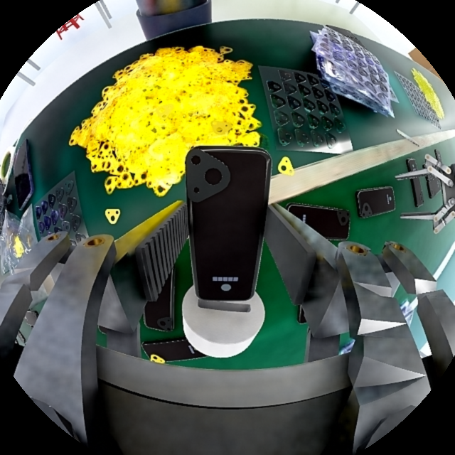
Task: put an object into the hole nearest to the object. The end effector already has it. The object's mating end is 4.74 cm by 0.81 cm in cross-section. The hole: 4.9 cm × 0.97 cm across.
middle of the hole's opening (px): (224,306)
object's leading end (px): (224,298)
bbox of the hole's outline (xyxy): [197, 298, 250, 312]
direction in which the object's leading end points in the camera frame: [-0.03, 0.89, 0.45]
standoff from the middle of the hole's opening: 1.8 cm
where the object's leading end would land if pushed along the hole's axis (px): (221,310)
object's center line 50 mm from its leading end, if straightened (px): (235,252)
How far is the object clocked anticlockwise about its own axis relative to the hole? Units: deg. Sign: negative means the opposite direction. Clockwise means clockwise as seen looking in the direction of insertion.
2
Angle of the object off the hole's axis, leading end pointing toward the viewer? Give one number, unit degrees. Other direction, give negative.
3
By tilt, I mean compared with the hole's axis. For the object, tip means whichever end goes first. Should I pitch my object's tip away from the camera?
Yes.
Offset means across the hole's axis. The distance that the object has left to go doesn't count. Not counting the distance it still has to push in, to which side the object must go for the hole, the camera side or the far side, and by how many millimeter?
To the far side, 5 mm.
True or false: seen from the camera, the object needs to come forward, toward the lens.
False
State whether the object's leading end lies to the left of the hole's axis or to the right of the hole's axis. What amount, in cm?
left, 0.1 cm
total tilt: 8°
